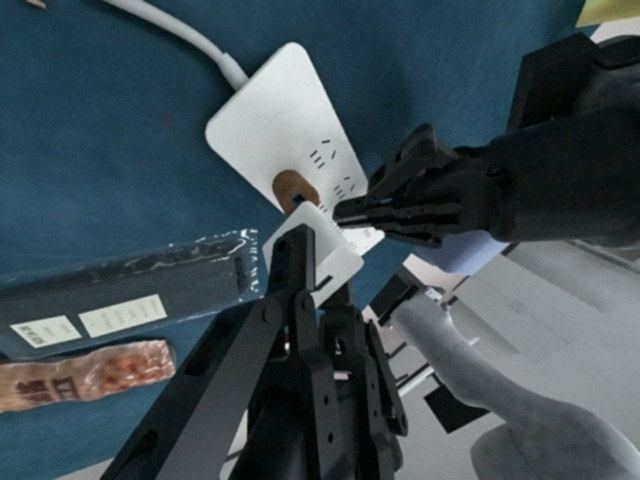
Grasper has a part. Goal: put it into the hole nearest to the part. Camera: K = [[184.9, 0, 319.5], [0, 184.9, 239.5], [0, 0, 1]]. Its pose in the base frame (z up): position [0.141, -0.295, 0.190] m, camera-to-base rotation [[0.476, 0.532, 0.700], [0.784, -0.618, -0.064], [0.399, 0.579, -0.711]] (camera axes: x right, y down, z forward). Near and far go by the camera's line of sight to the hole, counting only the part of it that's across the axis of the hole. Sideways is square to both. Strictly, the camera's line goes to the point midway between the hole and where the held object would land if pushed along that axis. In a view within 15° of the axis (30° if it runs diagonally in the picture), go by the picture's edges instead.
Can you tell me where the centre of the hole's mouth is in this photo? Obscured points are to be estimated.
[301, 203]

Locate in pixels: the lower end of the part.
[303, 207]

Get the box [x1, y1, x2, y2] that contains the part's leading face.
[294, 199, 311, 214]

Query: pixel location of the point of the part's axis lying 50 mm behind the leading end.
[330, 247]

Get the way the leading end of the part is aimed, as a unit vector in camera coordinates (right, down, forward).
[-0.38, -0.60, 0.70]

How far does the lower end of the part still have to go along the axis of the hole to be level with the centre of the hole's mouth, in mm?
2.0 mm

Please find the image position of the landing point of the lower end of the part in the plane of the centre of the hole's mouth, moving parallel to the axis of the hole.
[302, 206]

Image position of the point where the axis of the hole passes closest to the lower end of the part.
[302, 204]

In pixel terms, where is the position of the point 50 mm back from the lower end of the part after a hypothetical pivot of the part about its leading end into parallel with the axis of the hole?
[331, 245]

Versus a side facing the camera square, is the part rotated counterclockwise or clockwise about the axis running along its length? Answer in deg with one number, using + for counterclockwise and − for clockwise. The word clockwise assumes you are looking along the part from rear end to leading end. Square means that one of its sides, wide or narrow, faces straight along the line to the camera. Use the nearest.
16

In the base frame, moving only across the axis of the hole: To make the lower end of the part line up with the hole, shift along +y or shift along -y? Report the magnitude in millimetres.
+y, 0.9 mm

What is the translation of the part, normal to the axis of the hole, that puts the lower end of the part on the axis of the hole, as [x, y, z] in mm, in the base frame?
[-2.4, 0.9, 0.0]

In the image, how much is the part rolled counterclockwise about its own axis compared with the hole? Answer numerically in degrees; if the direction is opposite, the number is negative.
8

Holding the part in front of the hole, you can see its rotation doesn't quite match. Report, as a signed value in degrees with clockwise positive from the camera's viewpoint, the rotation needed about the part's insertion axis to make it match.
+8 degrees

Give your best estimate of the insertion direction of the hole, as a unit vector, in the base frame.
[0.00, 0.00, -1.00]

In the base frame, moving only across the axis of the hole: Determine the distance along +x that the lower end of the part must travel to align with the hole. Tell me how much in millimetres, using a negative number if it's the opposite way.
-2.4

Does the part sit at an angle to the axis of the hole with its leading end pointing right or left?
right

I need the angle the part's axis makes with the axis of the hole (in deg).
2°
